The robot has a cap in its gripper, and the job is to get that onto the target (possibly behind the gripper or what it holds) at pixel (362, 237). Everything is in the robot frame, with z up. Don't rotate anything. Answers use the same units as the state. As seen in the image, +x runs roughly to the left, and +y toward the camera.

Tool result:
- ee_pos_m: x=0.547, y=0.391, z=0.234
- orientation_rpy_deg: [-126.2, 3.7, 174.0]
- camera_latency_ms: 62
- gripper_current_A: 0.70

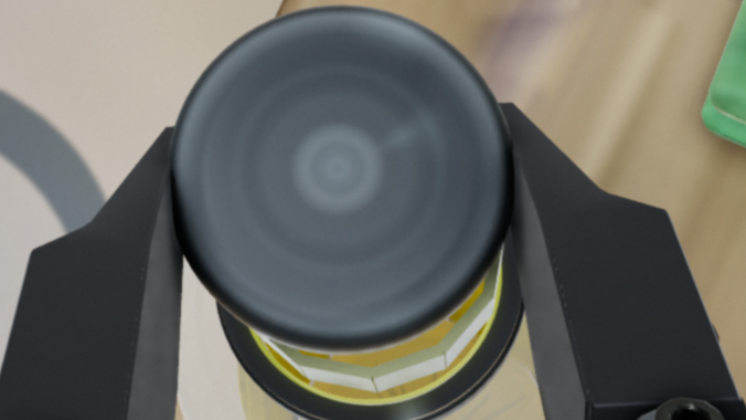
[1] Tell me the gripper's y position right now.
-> 0.391 m
